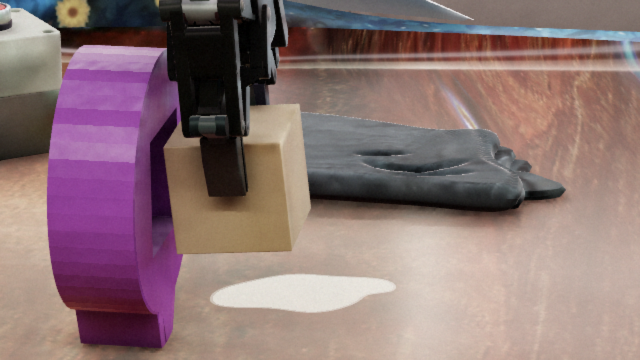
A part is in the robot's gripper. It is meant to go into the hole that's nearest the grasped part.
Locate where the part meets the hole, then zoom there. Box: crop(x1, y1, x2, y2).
crop(100, 30, 350, 280)
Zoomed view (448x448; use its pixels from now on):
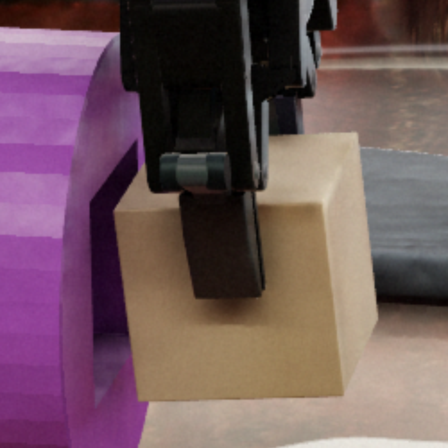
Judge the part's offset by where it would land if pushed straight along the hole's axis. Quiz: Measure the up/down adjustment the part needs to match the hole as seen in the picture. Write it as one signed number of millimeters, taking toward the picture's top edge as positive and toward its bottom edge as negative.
-1.0 mm
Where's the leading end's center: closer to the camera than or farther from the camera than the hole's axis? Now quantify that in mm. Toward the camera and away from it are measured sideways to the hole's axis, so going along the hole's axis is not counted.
Can't tell exactly from this view: probably between 4.0 mm closer and 7.0 mm farther. I'd look again from closer, or from another side.
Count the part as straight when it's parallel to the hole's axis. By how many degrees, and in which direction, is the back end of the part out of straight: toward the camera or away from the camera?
2°, toward the camera
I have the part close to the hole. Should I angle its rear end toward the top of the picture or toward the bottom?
Bottom
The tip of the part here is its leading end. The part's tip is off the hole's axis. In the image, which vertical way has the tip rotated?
Down
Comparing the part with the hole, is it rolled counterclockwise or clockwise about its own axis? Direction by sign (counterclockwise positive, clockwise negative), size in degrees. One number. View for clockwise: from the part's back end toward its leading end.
3
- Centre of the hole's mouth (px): (116, 271)
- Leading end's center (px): (147, 269)
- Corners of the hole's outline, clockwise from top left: (137, 137), (141, 336), (94, 409), (89, 202)
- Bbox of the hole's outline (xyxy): [89, 137, 141, 409]
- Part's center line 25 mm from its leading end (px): (231, 266)
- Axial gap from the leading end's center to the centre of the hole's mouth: 9.0 mm
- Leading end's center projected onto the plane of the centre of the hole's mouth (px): (117, 268)
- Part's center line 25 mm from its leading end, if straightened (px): (231, 273)
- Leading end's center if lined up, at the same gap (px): (146, 273)
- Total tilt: 5°
